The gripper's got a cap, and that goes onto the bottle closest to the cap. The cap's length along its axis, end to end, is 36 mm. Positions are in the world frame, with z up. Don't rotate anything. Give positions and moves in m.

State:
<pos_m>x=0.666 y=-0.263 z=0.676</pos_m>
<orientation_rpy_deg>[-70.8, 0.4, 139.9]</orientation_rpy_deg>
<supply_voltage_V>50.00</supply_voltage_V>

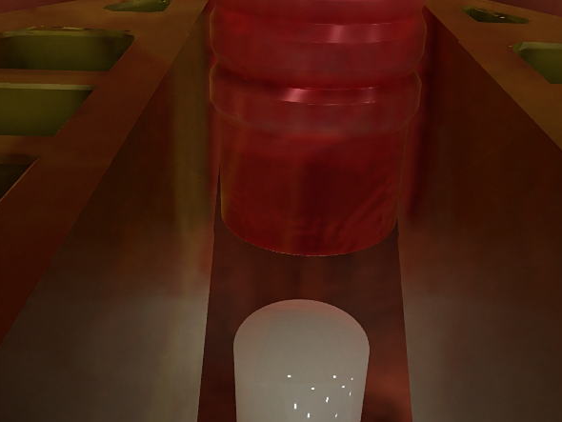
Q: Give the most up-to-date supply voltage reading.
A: 50.00 V
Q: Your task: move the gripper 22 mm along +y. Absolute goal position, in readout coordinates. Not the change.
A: x=0.666 y=-0.241 z=0.676
